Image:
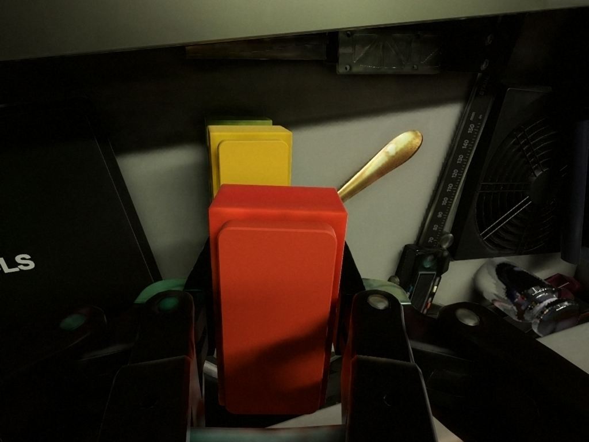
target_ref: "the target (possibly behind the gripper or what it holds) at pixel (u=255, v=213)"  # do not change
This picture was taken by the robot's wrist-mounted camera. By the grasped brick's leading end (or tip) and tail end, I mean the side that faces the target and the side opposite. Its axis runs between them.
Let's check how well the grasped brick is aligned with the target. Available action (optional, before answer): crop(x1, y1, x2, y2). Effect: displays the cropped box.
crop(100, 80, 440, 420)
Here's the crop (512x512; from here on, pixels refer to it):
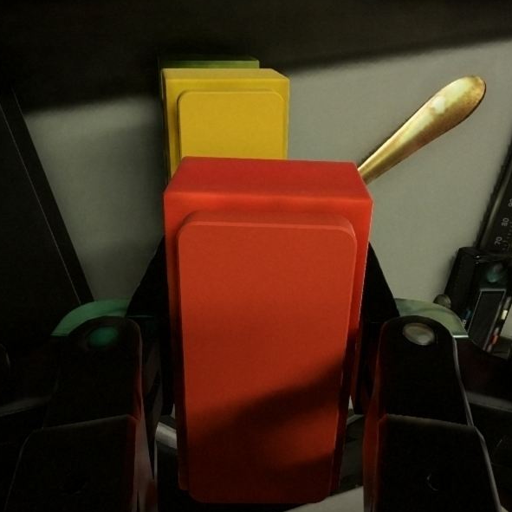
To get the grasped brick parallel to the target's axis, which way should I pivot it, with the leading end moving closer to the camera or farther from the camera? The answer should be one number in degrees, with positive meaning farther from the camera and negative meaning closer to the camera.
-5
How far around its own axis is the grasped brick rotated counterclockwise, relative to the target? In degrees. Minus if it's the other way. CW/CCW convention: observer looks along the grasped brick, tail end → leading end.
0
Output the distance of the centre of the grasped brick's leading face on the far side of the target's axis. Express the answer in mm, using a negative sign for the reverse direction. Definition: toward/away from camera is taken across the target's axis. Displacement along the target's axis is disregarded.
7.4
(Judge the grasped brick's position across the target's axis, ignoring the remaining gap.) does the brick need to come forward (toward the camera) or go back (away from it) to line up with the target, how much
forward, 7.4 mm
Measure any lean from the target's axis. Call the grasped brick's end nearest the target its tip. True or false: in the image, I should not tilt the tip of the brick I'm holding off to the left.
False
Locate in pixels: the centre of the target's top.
(233, 201)
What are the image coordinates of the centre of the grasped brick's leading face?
(265, 303)
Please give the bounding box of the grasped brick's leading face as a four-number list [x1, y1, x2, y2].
[182, 155, 355, 419]
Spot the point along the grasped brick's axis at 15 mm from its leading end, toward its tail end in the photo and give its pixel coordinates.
(263, 350)
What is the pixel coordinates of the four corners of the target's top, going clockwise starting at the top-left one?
(175, 91), (286, 90), (279, 289), (186, 299)
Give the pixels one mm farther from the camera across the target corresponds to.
3.4
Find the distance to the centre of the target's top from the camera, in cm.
13.8 cm
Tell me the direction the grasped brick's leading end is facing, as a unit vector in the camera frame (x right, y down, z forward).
[-0.03, -0.40, 0.92]
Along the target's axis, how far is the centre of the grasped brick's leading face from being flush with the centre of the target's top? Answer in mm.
38.6 mm
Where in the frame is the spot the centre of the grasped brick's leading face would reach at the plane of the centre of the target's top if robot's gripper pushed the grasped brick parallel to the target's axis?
(234, 227)
